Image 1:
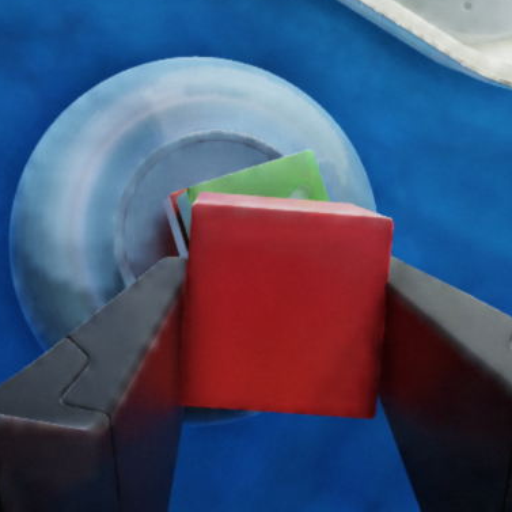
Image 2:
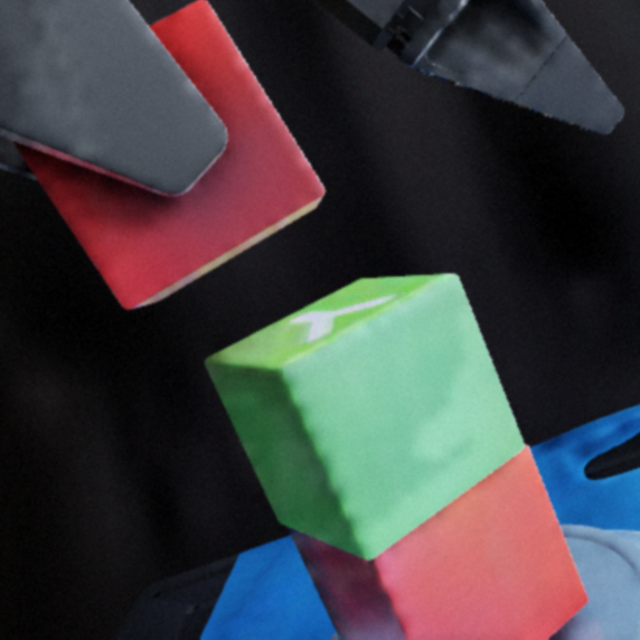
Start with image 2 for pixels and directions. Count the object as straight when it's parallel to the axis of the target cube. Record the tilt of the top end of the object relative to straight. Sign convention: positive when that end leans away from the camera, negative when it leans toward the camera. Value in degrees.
8°
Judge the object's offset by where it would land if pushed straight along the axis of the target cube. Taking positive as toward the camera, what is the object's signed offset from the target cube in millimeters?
-3.1 mm
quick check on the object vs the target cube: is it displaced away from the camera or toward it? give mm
away from the camera, 3.1 mm
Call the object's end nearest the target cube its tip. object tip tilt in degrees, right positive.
9
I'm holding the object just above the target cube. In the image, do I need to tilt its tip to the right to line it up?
No
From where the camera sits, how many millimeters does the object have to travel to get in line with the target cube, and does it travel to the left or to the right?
8.4 mm, to the right
